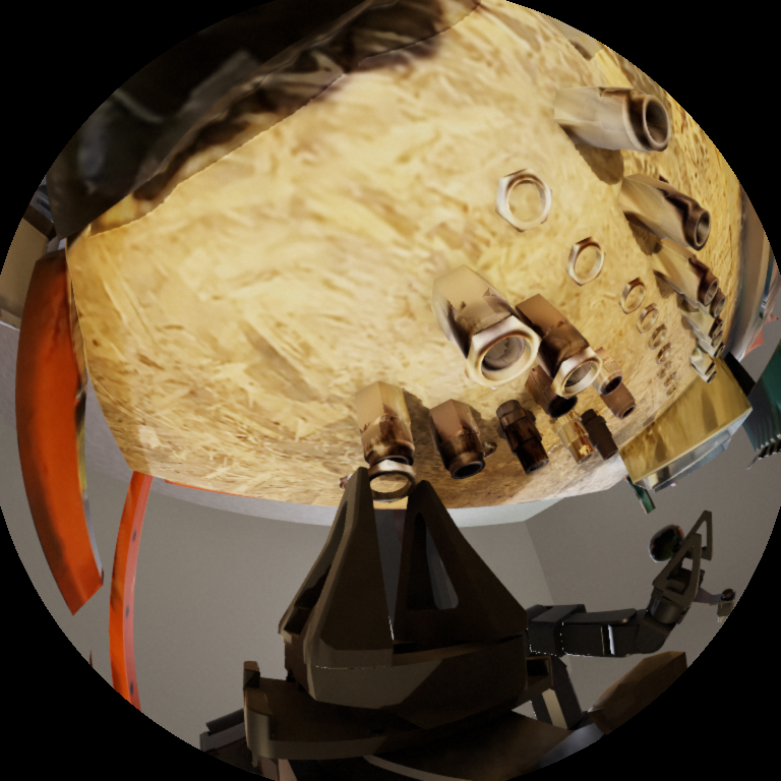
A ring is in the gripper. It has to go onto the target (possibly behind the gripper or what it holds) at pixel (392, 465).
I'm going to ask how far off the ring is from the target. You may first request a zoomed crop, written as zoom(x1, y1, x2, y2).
zoom(340, 410, 450, 520)
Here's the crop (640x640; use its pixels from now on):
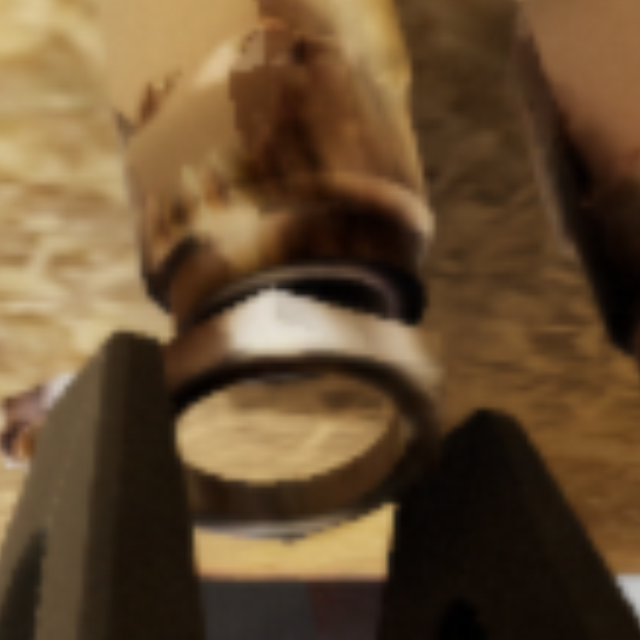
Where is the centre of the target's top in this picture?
(302, 324)
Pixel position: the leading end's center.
(279, 411)
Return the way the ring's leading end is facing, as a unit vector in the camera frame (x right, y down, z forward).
[-0.12, -0.55, 0.83]
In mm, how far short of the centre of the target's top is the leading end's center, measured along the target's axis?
7.6 mm
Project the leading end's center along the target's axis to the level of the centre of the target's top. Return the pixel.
(263, 328)
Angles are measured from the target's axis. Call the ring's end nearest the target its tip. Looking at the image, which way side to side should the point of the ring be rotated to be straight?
Left
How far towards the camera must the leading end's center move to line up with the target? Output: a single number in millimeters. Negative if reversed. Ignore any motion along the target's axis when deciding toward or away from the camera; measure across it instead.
-0.5
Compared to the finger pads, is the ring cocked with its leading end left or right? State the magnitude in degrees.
Hard to tell from this view: somewhere between 26.0° left and 4.0° right. A closer look or another angle would help.
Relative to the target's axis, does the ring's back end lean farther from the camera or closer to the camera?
Closer
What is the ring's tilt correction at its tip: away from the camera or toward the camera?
The tip needs 13.0° toward the camera.
